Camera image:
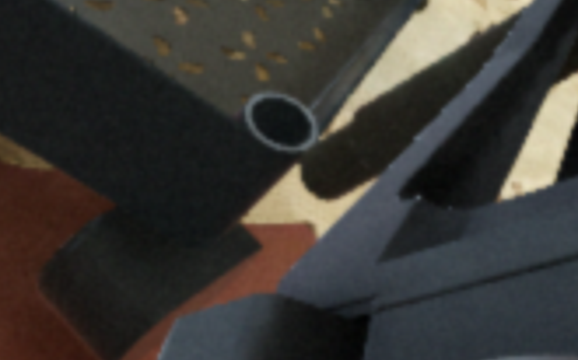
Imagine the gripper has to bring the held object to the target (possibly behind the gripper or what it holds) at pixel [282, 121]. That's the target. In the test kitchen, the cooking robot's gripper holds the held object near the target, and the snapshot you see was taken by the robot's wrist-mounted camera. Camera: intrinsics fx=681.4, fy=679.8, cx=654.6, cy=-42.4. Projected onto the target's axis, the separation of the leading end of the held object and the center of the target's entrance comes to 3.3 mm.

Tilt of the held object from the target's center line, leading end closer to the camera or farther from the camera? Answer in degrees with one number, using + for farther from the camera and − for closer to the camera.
7

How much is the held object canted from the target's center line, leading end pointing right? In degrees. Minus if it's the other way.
-13

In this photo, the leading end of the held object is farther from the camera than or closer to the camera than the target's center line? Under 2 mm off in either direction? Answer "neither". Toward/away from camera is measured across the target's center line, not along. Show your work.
Leading end at (323, 172), target at (282, 121)
Gap along the axis ≈ 3.3 mm
Pushed straight in, it lands at (315, 182)
Its miss has a component of 29.6 px closer to the camera
Scale that way ≈ 3.21 px/mm
Offset = 29.6 / 3.21 = 9.2 mm
=> Closer
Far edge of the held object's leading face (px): (339, 154)
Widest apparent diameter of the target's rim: 62 px
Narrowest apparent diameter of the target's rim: 42 px
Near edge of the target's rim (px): (266, 137)
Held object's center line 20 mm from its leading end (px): (390, 133)
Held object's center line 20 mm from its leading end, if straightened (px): (379, 113)
